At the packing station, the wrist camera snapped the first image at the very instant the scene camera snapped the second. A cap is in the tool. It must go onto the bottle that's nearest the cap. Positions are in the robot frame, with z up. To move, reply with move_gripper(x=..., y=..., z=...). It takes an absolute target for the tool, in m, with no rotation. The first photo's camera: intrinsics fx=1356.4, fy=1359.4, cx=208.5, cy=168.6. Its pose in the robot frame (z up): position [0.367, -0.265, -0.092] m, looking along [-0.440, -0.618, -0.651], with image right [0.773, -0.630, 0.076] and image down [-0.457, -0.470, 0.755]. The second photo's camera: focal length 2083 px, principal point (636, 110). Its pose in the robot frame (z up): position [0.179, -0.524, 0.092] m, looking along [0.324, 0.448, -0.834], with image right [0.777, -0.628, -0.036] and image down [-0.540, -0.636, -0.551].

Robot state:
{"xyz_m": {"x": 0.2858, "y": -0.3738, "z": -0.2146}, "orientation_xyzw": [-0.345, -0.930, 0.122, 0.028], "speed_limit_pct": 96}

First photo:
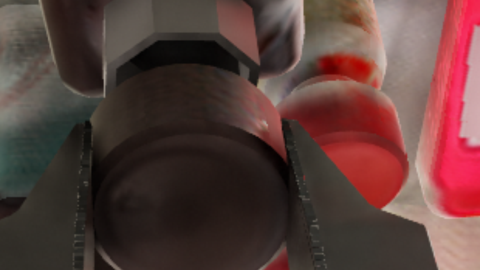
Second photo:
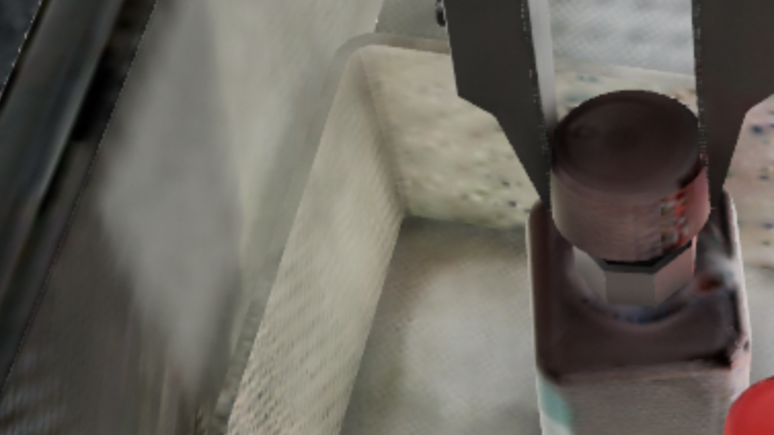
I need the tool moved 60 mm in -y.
move_gripper(x=0.2858, y=-0.4338, z=-0.2146)
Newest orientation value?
[-0.345, -0.930, 0.122, 0.028]
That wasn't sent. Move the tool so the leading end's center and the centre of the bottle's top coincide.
move_gripper(x=0.2873, y=-0.3722, z=-0.2236)
